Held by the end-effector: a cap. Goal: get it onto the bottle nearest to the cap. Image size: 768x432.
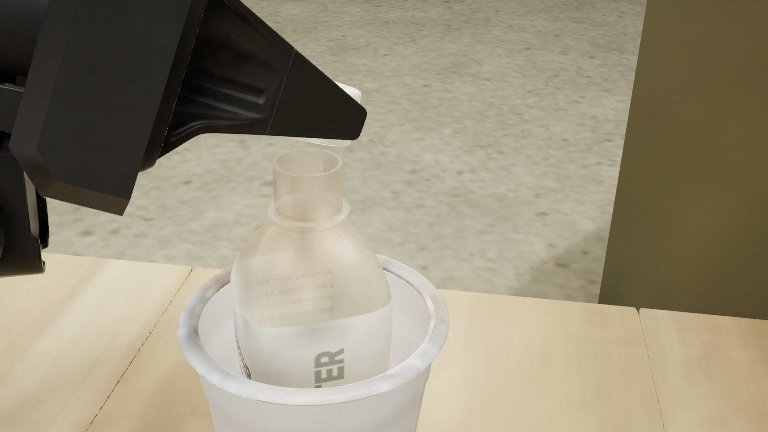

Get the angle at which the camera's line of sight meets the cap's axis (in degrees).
82°

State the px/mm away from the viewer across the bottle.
1.2

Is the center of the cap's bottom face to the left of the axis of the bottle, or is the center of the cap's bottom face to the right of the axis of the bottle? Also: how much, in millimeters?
left, 0.8 mm

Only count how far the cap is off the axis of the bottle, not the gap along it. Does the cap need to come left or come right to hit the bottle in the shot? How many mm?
Right, 0.8 mm

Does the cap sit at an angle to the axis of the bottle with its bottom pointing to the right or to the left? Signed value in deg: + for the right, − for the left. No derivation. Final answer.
-14

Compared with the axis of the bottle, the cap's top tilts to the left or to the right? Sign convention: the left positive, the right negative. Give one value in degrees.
-14

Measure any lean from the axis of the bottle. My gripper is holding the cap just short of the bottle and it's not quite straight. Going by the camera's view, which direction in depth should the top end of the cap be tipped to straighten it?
Toward the camera

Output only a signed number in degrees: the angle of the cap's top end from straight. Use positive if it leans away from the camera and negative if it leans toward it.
14

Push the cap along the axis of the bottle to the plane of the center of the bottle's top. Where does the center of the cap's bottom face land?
(305, 161)

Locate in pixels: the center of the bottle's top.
(307, 161)

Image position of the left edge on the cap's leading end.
(258, 123)

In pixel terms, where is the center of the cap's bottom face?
(304, 134)

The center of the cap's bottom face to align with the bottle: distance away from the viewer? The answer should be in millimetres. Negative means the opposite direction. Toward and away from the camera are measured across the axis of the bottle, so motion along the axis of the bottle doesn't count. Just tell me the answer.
-0.3

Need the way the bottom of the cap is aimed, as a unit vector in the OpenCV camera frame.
[-0.24, 0.95, 0.22]
